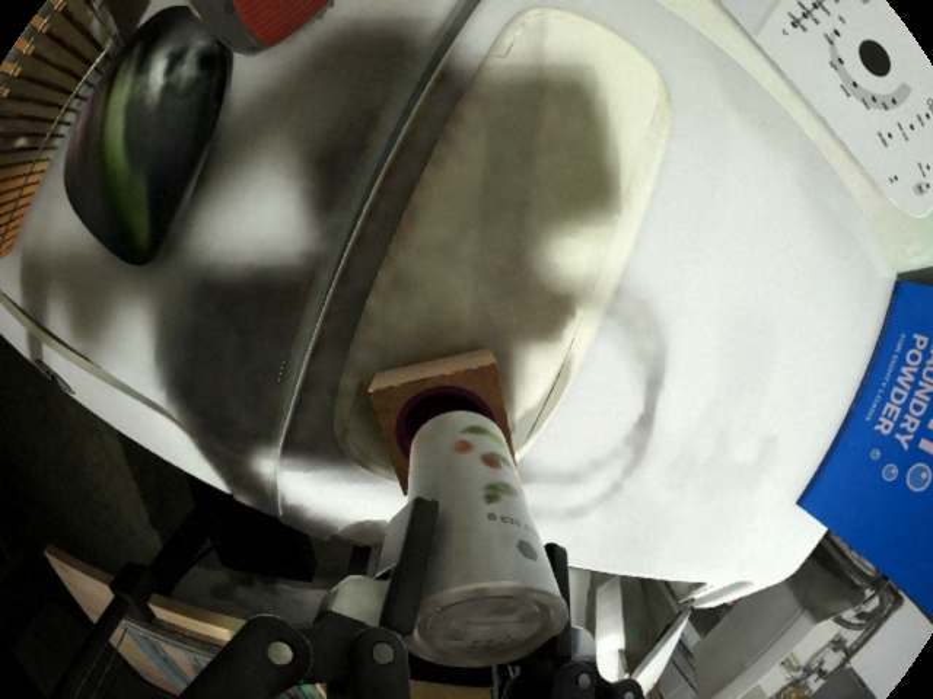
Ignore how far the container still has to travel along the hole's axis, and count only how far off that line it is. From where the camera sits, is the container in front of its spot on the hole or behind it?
in front
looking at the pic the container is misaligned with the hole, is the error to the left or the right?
to the right
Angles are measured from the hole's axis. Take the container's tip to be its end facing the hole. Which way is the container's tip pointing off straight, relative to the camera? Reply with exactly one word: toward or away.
toward
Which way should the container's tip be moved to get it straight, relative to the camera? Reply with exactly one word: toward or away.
away
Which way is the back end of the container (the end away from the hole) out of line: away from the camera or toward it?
Away from the camera
